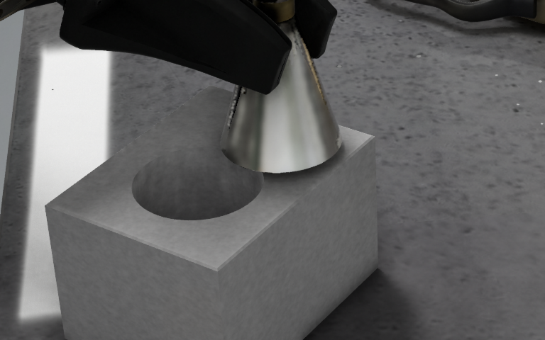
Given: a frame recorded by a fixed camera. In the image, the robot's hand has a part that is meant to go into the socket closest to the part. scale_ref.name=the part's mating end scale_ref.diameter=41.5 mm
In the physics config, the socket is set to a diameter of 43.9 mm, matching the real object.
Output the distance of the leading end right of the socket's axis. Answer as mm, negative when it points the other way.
29.0
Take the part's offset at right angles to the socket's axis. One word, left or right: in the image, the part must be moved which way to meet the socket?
left
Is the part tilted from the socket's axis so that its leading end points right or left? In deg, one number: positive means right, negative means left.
0
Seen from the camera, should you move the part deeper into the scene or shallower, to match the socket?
Shallower
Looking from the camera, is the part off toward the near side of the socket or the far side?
Far side
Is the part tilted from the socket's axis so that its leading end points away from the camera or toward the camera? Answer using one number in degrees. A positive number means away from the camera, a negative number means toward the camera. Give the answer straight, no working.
-1
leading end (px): [281, 141]
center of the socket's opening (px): [197, 182]
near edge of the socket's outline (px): [199, 220]
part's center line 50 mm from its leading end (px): [274, 9]
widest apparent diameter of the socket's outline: 132 px
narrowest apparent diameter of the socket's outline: 72 px
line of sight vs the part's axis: 59°
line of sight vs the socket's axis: 57°
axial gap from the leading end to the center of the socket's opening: 2.6 mm
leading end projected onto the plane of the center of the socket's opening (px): [281, 147]
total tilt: 1°
